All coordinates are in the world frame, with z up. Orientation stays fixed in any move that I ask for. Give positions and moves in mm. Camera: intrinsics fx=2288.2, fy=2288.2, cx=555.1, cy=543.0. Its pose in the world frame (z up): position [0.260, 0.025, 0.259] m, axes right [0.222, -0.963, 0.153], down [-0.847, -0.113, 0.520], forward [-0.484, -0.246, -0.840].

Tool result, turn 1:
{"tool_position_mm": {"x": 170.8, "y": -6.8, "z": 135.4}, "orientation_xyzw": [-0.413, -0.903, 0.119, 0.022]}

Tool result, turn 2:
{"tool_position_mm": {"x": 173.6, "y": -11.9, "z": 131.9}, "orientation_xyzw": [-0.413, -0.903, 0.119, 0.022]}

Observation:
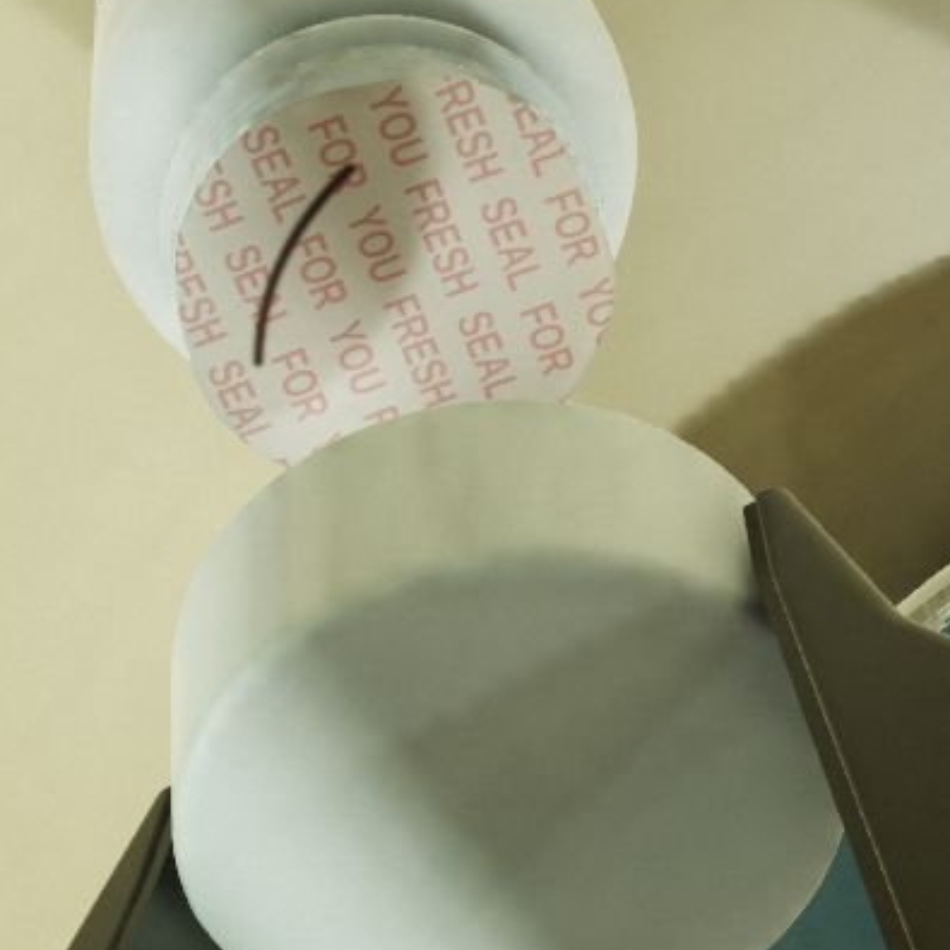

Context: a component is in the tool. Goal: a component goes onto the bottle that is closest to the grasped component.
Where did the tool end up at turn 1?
{"x": 170.8, "y": -6.8, "z": 135.4}
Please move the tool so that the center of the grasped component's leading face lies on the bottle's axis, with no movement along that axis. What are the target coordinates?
{"x": 182.6, "y": -7.7, "z": 131.9}
